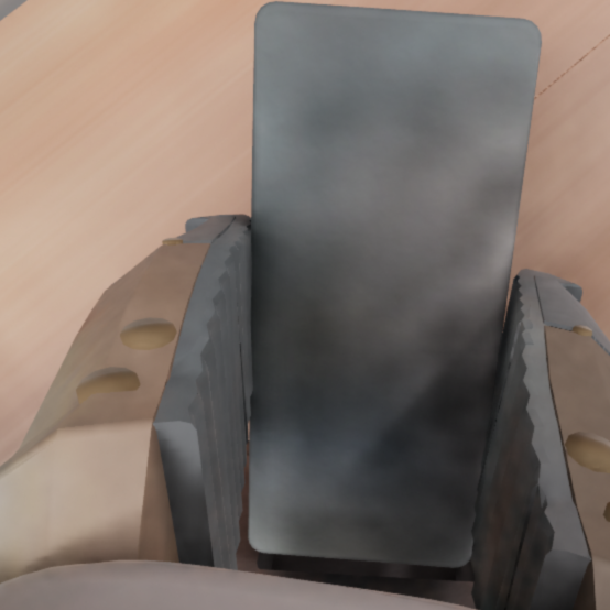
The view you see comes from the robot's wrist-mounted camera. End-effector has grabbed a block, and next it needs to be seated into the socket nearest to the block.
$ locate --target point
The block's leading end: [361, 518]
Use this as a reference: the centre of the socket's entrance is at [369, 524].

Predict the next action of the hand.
Swing the block's rear end 5 deg nearer to the camera, pivoting on its leading end. Move the block 2.3 mm to the right and 0.6 mm further from the camera. Then push it straight in.

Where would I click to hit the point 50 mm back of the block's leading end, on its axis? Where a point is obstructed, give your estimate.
[375, 341]

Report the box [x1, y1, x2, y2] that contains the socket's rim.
[255, 475, 481, 582]

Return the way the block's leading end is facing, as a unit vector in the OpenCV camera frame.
[-0.07, 0.95, 0.31]

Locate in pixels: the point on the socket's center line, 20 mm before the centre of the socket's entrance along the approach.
[374, 462]

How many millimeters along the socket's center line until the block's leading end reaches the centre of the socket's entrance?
2.2 mm

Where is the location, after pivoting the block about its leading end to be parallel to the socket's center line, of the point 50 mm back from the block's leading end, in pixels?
[373, 349]

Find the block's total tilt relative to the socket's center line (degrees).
5 deg
